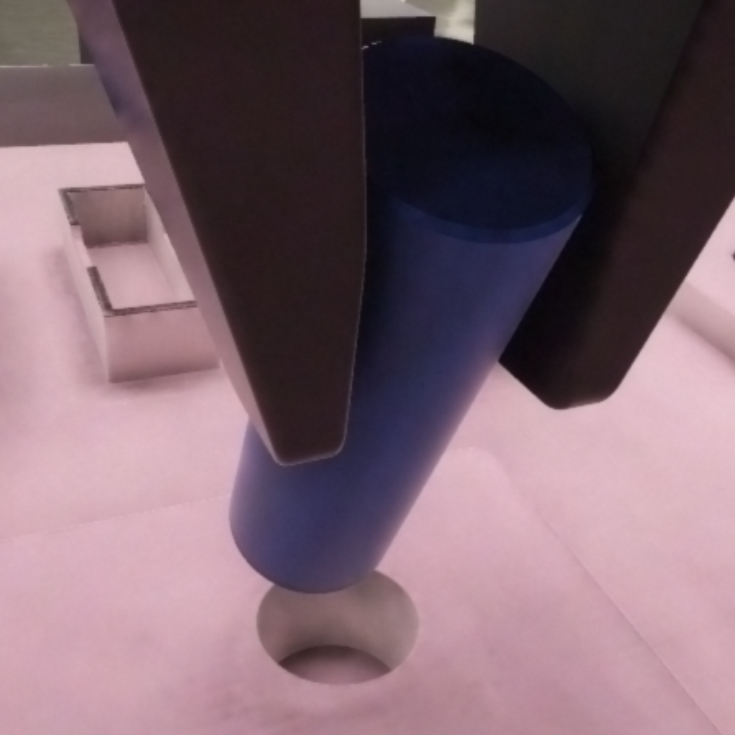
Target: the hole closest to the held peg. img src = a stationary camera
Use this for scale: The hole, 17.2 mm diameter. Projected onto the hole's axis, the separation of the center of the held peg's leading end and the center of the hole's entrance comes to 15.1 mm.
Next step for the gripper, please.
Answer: Swing the held peg's rear end 9 degrees to the left and 23 degrees away from the viewer, pivoting on its leading end. Move the held peg 3 mm to the right and 1 mm away from the viewer. Then push it straight in.
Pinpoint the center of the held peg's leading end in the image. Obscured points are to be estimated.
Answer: (311, 517)
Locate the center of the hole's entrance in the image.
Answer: (338, 619)
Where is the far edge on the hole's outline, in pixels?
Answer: (341, 562)
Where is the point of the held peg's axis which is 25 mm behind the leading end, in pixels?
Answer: (366, 376)
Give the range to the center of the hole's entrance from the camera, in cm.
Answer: 10.5 cm
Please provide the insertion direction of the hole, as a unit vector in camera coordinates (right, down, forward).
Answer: [-0.10, 0.84, 0.54]
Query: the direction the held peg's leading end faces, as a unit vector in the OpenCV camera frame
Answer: [-0.26, 0.54, 0.80]
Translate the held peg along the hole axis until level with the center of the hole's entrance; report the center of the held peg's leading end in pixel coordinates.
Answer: (305, 626)
